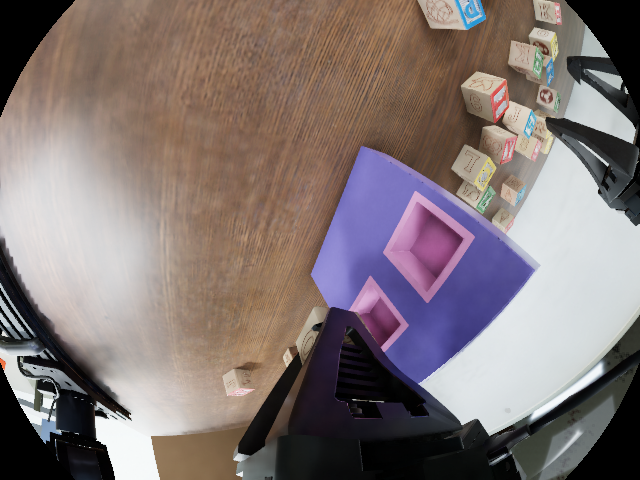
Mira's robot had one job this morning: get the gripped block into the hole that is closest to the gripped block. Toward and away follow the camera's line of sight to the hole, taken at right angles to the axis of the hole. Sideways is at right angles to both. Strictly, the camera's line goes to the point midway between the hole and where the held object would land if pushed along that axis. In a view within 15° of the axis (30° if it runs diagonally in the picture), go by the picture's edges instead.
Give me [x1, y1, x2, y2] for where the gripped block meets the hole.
[280, 230, 480, 430]
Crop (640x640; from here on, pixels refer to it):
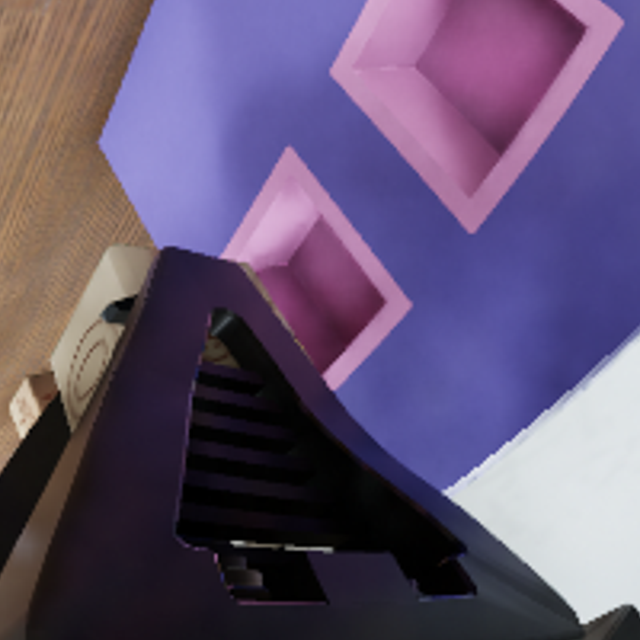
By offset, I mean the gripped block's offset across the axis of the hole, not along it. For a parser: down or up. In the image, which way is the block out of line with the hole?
down
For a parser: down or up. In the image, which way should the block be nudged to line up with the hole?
up
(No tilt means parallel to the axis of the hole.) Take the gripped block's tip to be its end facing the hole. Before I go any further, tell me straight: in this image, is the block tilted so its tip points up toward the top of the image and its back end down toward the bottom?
No
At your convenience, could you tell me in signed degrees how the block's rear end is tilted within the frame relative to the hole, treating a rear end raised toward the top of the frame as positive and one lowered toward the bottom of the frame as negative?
+16°
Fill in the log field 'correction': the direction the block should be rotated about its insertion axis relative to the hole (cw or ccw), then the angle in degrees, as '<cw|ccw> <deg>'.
cw 11
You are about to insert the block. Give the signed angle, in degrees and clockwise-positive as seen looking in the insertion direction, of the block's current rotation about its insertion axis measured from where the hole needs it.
-11°
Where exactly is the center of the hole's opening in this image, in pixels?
[297, 289]
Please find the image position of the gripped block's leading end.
[248, 376]
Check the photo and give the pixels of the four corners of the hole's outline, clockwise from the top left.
[290, 172], [387, 302], [301, 398], [225, 277]
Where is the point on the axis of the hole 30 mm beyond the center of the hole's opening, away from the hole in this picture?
[165, 321]
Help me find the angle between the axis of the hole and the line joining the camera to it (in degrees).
49
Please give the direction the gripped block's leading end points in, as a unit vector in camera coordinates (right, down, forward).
[0.88, 0.27, 0.40]
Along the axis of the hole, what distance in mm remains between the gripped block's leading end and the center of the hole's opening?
15.2 mm
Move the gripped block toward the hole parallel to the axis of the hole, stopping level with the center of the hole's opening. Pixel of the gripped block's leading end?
[309, 356]
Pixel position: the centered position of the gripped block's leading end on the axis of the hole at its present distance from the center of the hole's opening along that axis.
[235, 305]
